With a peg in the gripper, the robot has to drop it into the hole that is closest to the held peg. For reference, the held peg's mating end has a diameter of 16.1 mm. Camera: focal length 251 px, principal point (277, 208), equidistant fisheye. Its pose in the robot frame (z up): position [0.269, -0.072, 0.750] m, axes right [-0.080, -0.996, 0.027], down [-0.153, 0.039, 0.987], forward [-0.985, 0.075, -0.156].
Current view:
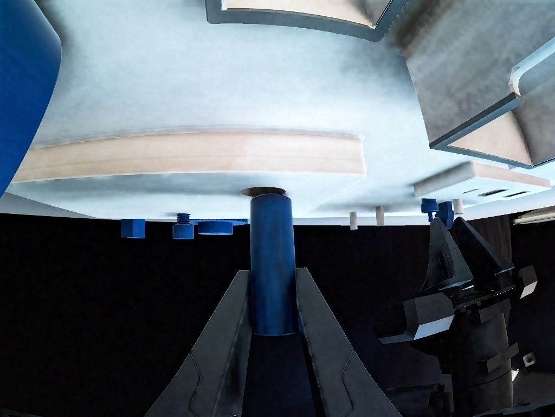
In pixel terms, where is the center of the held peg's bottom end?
(270, 201)
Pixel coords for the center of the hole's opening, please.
(262, 192)
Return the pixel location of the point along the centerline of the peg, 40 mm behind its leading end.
(274, 307)
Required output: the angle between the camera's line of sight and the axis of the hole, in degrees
77°
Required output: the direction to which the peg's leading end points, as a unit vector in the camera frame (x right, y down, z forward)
[-0.04, -0.94, 0.34]
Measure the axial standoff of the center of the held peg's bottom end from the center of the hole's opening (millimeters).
2.4 mm
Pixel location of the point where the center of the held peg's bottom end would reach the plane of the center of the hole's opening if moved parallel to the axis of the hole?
(270, 195)
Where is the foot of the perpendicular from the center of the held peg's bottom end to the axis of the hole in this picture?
(262, 198)
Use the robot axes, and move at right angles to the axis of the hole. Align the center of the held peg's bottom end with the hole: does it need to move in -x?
no
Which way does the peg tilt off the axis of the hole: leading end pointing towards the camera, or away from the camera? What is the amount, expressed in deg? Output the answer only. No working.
away, 11°
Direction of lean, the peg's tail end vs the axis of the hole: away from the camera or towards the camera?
towards
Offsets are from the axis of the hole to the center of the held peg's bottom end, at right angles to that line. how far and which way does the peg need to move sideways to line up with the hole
3.0 mm left
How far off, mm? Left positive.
-3.0 mm
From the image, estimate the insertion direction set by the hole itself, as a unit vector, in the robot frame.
[0.00, 0.00, -1.00]
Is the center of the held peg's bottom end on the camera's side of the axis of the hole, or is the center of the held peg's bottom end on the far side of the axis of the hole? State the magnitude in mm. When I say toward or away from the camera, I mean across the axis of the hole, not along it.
far side, 5.0 mm
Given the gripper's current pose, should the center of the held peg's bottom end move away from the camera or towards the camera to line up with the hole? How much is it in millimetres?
towards, 5.0 mm
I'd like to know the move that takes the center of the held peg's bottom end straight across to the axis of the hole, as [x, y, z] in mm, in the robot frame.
[5.3, 2.4, 0.0]
